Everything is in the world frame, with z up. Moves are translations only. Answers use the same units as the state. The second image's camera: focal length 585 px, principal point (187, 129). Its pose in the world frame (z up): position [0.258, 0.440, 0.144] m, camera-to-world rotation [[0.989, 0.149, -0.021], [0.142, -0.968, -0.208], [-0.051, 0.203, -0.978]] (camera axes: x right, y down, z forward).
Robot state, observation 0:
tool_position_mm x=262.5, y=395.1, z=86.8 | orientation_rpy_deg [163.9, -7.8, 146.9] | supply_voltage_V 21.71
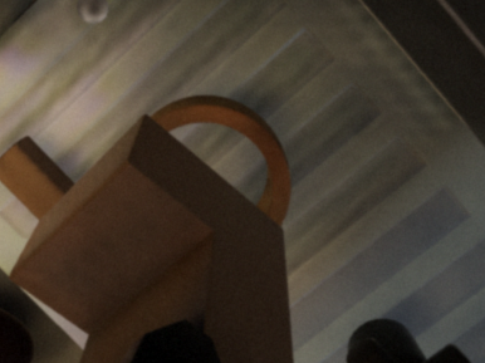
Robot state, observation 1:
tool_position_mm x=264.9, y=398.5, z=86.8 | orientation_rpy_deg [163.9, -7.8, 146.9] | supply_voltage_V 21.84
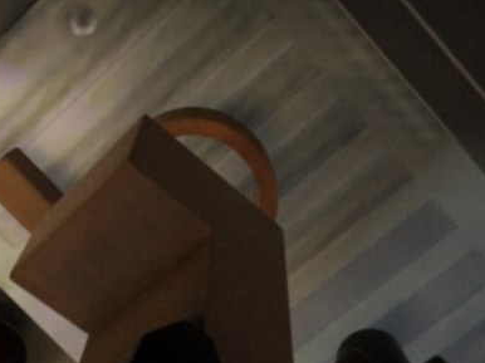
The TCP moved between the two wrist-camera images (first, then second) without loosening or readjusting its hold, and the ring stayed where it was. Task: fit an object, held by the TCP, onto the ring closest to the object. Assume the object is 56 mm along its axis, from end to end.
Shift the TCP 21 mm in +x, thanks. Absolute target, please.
x=285.9, y=398.5, z=86.8

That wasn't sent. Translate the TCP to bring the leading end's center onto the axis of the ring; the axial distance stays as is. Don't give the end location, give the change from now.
x=4.9, y=-8.6, z=0.0
